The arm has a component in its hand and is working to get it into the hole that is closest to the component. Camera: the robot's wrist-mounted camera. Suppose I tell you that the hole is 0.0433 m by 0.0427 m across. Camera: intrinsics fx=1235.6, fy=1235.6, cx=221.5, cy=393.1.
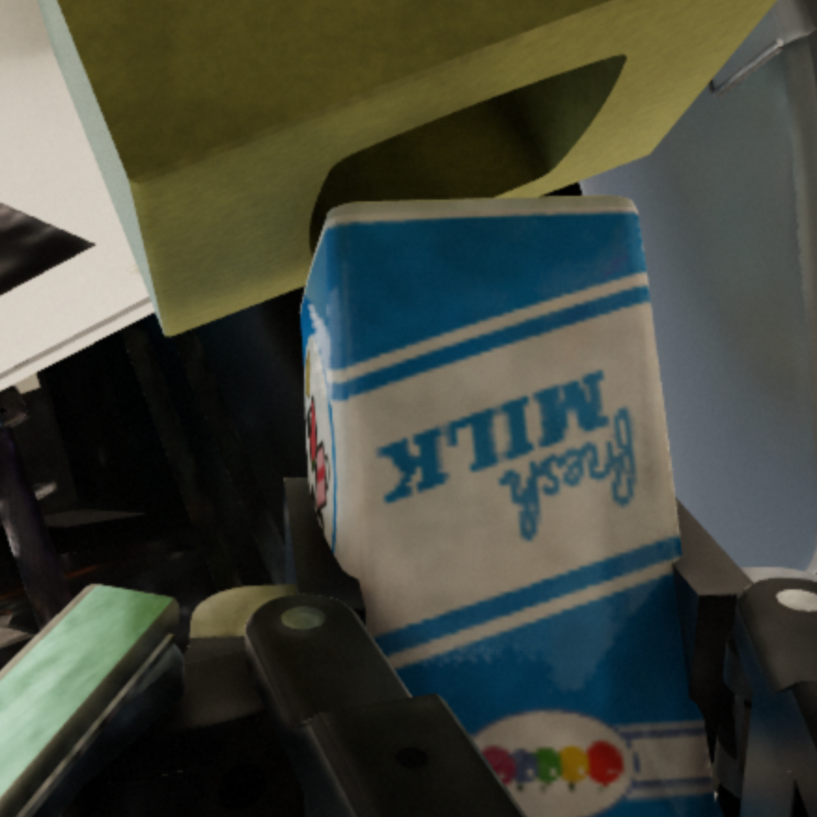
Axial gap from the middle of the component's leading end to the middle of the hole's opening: 10.4 mm
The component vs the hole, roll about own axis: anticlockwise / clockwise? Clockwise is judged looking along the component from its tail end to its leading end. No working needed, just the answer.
Clockwise
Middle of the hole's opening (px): (454, 169)
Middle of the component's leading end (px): (450, 251)
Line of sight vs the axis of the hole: 73.6°
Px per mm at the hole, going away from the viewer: 2.1
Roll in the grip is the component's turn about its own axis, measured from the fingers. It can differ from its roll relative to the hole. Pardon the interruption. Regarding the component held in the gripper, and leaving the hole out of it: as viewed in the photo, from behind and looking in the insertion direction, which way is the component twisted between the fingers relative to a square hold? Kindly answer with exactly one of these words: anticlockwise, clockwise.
clockwise
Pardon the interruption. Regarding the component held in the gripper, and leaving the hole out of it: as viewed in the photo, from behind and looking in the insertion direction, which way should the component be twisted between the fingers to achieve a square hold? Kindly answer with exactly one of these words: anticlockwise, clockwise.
anticlockwise
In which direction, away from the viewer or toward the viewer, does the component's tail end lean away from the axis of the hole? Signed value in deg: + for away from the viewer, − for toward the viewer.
-8.1
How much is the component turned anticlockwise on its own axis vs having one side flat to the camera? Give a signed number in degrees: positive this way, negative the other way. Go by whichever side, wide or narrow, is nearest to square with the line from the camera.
-13.0
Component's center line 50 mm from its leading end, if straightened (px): (606, 598)
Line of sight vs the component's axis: 70.1°
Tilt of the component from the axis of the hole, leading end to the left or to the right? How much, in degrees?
Right, 17.3°
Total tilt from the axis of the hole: 19.1°
